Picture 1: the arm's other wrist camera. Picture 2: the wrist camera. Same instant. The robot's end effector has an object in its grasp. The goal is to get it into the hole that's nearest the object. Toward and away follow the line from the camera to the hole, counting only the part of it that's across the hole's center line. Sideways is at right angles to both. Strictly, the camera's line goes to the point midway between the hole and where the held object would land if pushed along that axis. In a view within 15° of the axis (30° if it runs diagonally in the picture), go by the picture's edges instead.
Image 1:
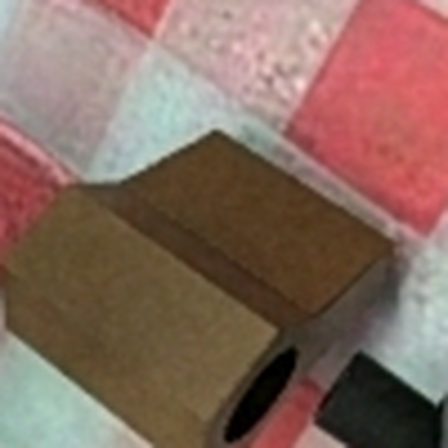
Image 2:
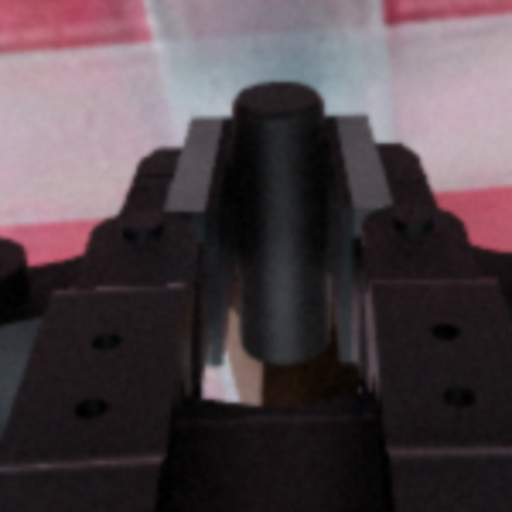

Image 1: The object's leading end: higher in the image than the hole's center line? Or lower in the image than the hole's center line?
higher
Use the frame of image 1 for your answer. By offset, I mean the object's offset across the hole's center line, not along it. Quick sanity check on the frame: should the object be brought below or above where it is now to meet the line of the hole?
Below
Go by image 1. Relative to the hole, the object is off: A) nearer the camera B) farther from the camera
A
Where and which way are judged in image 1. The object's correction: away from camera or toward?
Away from the camera.
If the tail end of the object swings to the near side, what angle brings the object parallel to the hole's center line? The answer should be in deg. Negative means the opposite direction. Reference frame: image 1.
16
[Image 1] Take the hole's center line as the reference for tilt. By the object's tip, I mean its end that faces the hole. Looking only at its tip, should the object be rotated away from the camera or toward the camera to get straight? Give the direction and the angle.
Away from the camera, 16°
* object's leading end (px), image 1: (335, 385)
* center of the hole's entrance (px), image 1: (262, 395)
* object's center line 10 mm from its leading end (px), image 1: (384, 419)
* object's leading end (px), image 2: (285, 336)
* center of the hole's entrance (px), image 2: (352, 369)
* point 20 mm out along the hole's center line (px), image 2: (338, 289)
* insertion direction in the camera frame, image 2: [0.12, 0.81, 0.57]
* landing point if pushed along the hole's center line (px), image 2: (294, 378)
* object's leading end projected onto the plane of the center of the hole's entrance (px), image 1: (286, 350)
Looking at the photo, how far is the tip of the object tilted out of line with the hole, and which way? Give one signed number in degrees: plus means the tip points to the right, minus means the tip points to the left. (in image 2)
-8°
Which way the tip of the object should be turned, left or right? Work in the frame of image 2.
It should be turned to the right.
